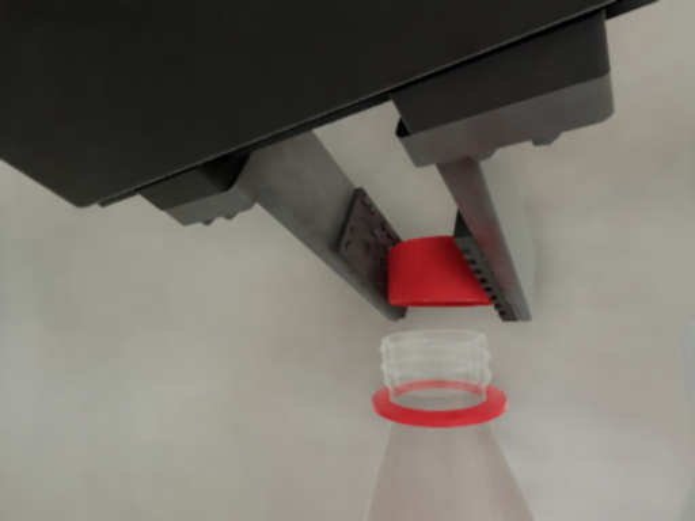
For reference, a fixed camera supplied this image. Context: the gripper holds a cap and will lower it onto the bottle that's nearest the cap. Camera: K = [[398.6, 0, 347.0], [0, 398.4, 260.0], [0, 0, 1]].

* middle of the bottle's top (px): (432, 337)
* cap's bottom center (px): (443, 304)
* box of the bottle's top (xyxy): [381, 329, 486, 347]
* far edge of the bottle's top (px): (432, 329)
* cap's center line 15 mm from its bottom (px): (441, 251)
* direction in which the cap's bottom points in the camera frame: [-0.01, 0.98, -0.17]
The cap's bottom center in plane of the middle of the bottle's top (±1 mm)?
no
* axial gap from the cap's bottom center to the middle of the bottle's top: 6.9 mm
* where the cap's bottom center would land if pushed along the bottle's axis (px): (445, 328)
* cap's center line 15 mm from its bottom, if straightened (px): (439, 250)
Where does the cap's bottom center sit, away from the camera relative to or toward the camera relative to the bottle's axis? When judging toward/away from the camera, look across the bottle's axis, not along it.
away
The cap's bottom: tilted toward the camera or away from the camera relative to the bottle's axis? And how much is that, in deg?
toward, 9°
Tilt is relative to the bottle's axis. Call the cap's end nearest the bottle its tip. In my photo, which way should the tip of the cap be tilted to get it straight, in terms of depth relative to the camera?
Away from the camera
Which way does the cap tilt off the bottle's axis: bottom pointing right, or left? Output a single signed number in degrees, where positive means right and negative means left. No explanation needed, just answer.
-3
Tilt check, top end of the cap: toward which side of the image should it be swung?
Left
